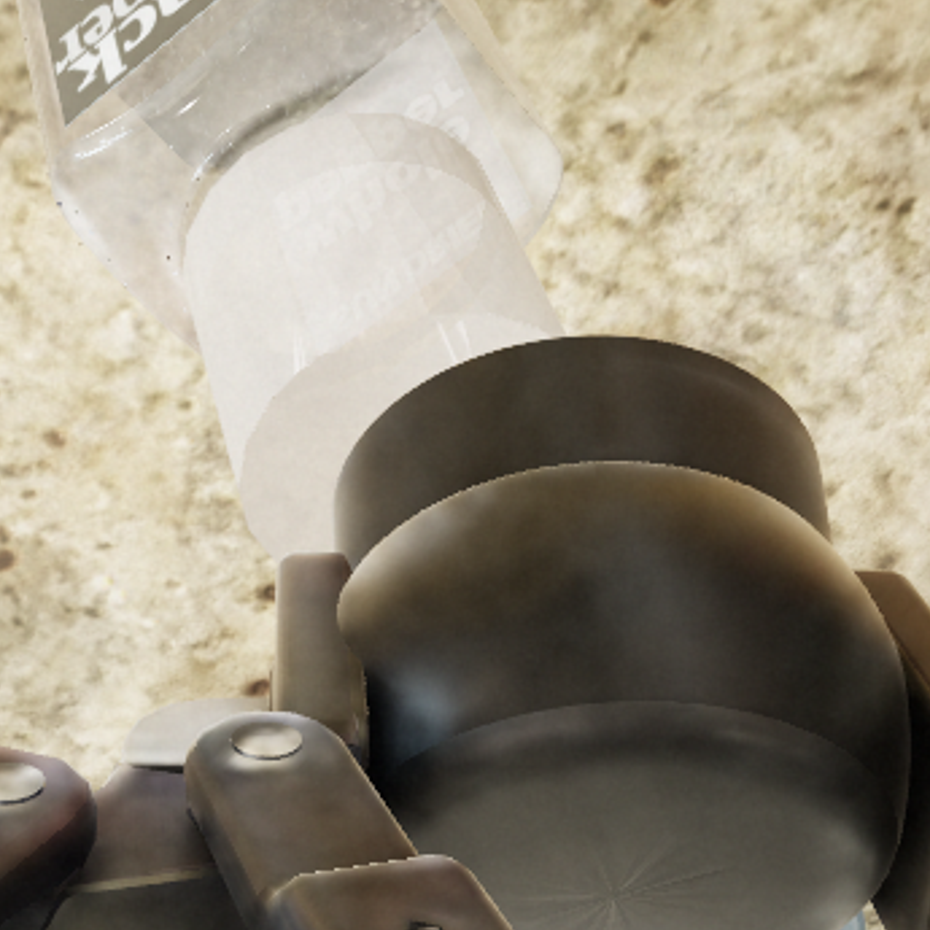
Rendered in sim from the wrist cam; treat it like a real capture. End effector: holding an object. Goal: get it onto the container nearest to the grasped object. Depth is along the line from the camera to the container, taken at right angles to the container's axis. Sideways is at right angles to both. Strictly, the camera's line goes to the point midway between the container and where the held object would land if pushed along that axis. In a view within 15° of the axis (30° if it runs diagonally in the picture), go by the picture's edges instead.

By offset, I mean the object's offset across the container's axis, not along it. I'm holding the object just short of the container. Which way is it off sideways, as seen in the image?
Right.
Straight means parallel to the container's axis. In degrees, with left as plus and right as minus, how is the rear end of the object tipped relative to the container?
+13°
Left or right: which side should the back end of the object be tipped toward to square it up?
Right
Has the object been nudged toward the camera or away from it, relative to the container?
Toward it
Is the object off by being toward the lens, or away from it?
Toward the lens, 8.7 mm.
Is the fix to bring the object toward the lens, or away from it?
Away from the lens, 8.7 mm.
